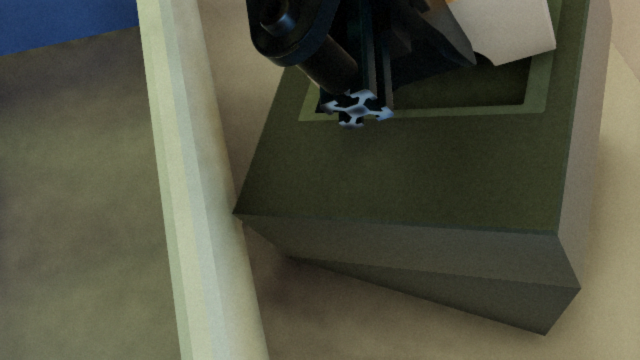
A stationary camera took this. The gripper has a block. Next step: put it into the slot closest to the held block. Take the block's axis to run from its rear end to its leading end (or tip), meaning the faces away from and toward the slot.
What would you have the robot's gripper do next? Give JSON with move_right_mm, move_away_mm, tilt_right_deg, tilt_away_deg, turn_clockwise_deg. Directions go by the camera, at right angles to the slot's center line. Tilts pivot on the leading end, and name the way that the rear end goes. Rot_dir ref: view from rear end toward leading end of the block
{"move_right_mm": -6.8, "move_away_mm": -2.4, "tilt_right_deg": 1, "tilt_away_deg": 7, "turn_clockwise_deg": 16}
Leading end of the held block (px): (435, 39)
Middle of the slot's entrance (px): (420, 64)
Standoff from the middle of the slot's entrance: 3.4 mm
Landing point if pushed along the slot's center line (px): (439, 46)
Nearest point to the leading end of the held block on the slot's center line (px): (416, 56)
